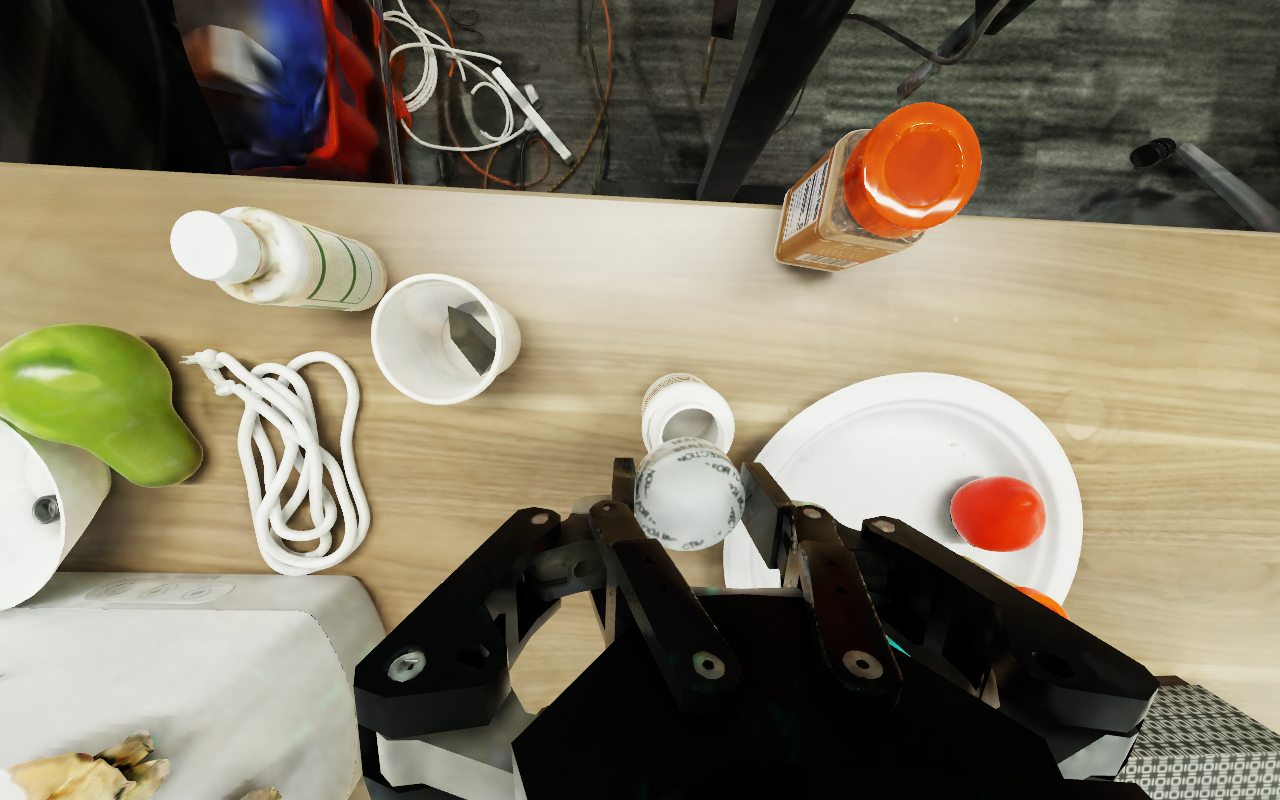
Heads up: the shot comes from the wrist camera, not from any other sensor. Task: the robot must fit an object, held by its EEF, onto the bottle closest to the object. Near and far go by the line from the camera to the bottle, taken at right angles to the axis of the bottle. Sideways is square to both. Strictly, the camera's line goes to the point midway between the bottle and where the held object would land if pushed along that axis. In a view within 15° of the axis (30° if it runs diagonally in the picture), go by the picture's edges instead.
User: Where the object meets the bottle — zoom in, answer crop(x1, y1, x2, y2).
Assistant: crop(520, 370, 740, 590)
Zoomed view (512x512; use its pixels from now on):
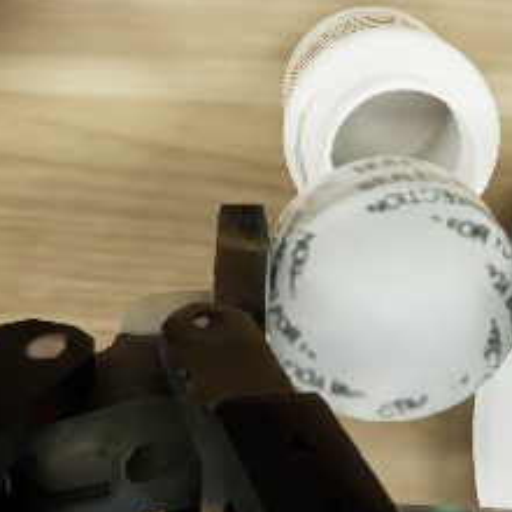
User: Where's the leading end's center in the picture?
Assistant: (381, 263)
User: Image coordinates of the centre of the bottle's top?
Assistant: (402, 161)
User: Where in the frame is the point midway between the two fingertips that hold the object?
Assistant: (381, 256)
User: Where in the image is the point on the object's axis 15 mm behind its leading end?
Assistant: (398, 307)
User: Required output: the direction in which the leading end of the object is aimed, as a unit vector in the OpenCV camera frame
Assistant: [-0.07, -0.27, 0.96]
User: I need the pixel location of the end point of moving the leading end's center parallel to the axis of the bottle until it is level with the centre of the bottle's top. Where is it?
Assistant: (366, 211)
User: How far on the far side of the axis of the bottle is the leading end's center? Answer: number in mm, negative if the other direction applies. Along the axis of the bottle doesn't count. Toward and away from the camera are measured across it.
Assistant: +7
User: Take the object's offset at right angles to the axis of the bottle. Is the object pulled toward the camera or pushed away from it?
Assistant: pushed
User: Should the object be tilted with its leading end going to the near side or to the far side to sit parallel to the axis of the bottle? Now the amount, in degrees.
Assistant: far side, 8°
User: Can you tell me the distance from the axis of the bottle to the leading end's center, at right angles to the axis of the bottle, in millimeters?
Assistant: 12 mm
